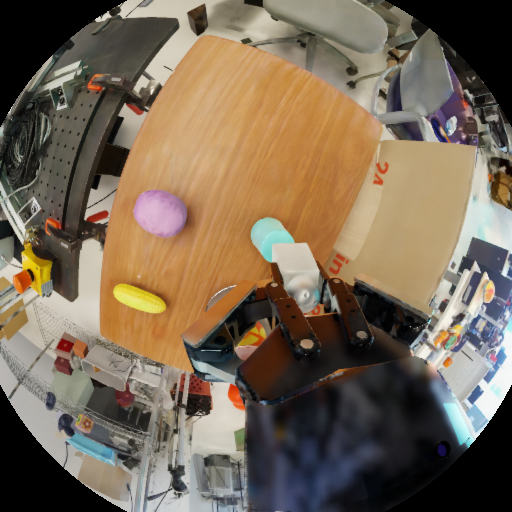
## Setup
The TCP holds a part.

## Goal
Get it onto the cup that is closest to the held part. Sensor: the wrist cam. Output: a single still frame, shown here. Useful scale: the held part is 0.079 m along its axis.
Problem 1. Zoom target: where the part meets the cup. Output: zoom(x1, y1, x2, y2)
zoom(230, 210, 340, 320)
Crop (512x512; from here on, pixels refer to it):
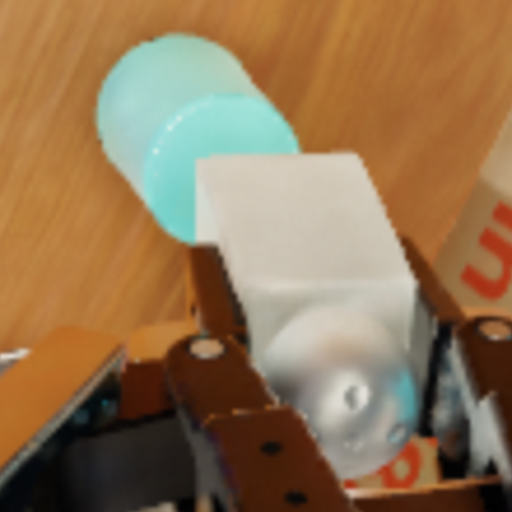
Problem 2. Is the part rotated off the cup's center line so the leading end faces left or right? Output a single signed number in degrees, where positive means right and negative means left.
7
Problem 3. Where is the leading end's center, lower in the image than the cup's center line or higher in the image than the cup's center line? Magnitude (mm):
6.2 mm lower
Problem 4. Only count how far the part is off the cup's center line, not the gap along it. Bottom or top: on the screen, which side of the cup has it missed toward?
bottom
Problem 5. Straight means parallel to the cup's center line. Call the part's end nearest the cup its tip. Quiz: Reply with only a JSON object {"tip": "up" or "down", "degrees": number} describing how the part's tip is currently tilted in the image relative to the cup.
{"tip": "up", "degrees": 3}
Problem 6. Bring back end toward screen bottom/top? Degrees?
Toward screen top, 3°
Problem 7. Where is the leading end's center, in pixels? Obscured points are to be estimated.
(276, 229)
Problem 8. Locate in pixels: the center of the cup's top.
(225, 175)
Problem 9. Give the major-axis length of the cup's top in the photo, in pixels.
161
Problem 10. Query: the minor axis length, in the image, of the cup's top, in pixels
148
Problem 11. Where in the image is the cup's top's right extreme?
(302, 173)
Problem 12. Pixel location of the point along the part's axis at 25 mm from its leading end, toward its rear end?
(295, 279)
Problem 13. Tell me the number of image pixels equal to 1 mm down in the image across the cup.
4.1
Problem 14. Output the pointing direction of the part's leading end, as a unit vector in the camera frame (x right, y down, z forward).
[0.01, -0.37, 0.93]
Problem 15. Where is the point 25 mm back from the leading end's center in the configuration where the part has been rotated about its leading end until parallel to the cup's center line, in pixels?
(311, 273)
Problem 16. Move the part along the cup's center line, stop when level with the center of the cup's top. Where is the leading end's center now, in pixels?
(251, 199)
